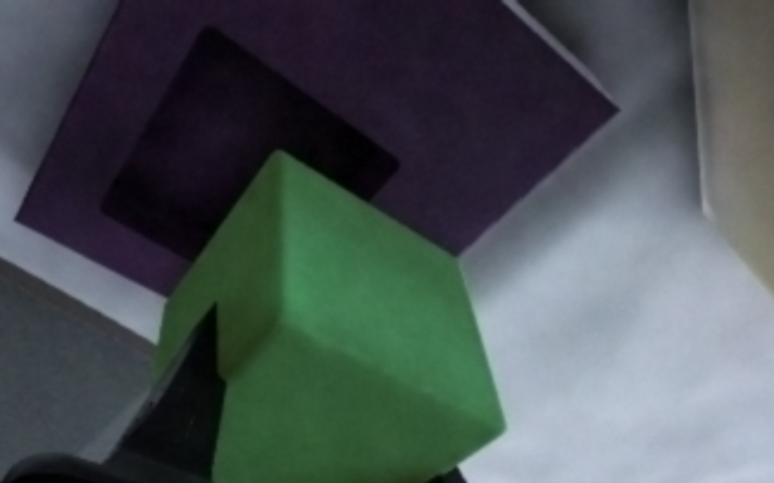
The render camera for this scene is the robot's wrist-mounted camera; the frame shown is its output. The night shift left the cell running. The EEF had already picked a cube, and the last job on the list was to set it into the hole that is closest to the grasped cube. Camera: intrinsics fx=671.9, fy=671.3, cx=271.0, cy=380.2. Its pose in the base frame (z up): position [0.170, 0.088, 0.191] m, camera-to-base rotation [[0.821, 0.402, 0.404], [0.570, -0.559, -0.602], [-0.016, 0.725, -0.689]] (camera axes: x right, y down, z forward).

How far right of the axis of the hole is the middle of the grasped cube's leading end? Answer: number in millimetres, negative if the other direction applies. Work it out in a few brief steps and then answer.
Leading end at (306, 281), hole at (245, 187)
Gap along the axis ≈ 16.4 mm
Pushed straight in, it lands at (305, 247)
Its miss has a component of 61.5 px right
Scale that way ≈ 3.5 px/mm
Offset = 61.5 / 3.5 = 17.6 mm
Final answer: +17.6
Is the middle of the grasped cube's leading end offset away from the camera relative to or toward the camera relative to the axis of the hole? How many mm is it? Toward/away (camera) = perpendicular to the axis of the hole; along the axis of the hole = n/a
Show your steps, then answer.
Leading end at (306, 281), hole at (245, 187)
Gap along the axis ≈ 16.4 mm
Pushed straight in, it lands at (305, 247)
Its miss has a component of 58.3 px away from the camera
Scale that way ≈ 3.02 px/mm
Offset = 58.3 / 3.02 = 19.3 mm
Final answer: 19.3 mm away
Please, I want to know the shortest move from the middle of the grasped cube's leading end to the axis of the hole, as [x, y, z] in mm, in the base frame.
[-25.4, 6.1, 0.0]
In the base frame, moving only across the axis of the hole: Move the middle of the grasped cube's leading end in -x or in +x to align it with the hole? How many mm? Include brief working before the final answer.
Move right ≈ -17.6 mm, along [0.83, 0.56, 0.00]
Move away from the camera ≈ -19.3 mm, along [0.56, -0.83, 0.00]
x: -17.6 × 0.83 + -19.3 × 0.56 = -25.4 mm
Final answer: 25.4 mm -x
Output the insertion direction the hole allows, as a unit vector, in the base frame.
[0.00, 0.00, -1.00]
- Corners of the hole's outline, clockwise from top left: (206, 21), (404, 163), (273, 306), (96, 210)
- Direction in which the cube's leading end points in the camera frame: [0.01, -0.74, 0.67]
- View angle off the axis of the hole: 31°
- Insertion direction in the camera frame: [0.02, -0.73, 0.69]
